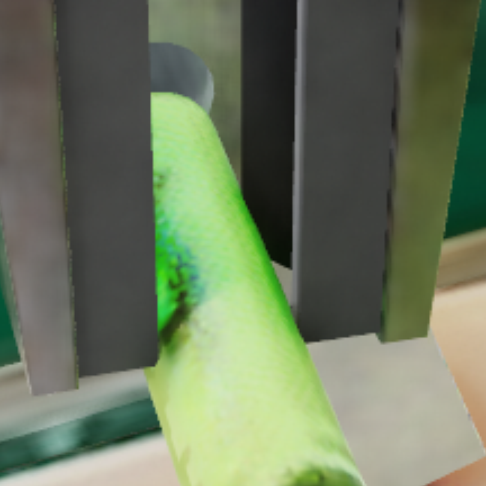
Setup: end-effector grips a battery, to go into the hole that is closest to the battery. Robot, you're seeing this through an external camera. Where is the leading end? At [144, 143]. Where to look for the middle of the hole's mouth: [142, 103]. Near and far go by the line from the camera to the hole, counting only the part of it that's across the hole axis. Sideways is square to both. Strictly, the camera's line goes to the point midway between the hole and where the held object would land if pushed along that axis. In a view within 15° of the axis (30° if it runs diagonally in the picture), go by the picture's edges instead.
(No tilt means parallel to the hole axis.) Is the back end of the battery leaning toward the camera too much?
No
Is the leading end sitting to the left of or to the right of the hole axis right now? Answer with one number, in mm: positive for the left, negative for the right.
+1.5
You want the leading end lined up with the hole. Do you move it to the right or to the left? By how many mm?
Right, 1.5 mm
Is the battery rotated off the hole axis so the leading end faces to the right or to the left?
Right
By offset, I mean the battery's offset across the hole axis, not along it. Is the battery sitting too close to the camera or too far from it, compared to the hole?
Too far
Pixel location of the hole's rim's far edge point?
[164, 154]
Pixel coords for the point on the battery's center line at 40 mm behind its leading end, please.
[249, 429]
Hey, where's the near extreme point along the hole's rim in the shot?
[120, 48]
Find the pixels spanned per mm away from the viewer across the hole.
7.4
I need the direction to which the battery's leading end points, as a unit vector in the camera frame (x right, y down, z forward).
[-0.14, -0.68, 0.72]
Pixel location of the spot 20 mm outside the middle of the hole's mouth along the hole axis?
[194, 222]
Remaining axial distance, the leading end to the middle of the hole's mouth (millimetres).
1.6 mm
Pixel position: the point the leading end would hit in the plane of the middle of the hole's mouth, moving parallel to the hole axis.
[140, 134]
